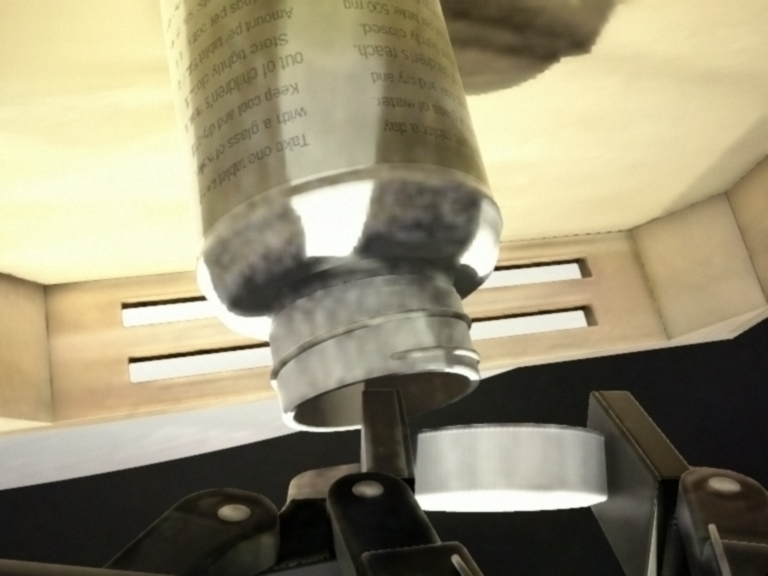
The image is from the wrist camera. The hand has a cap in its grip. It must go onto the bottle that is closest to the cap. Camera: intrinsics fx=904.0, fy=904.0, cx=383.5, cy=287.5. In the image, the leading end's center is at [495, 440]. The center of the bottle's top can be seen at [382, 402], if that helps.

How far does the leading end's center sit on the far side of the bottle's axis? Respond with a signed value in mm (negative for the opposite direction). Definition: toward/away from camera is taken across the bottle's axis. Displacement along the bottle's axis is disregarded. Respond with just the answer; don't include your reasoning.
16.4
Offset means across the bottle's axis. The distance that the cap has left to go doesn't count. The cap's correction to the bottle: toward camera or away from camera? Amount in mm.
Toward camera, 16.4 mm.
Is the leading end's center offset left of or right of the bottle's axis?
Right
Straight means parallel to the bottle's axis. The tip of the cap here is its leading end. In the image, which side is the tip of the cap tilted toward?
Right
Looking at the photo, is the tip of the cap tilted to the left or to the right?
To the right.
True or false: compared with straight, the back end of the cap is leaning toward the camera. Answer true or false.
false
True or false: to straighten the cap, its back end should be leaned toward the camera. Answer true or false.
true
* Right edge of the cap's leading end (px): [605, 438]
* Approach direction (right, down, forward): [-0.20, -0.91, 0.36]
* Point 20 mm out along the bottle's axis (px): [407, 518]
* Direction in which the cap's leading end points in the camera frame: [-0.01, -0.95, 0.31]
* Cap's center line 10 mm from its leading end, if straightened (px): [509, 494]
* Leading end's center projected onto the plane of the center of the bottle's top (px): [485, 400]
